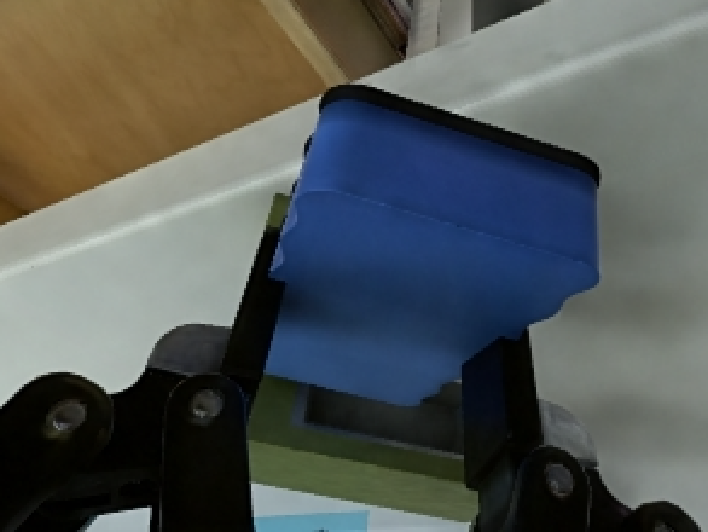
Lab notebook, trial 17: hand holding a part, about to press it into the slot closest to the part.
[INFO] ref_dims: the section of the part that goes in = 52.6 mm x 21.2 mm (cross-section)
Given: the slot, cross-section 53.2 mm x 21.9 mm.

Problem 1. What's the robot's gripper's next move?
Tilt the part's rear end 9.3° up in the image, pivoting on its leading end. Shift the part 20.3 mm right and 9.7 mm down in the image. Then guide it straight in.
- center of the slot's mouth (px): (394, 403)
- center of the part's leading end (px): (336, 353)
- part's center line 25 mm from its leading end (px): (355, 327)
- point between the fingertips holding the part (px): (385, 279)
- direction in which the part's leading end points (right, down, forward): [-0.29, 0.52, 0.81]
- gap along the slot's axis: 7.7 mm
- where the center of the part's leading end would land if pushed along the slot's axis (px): (331, 364)
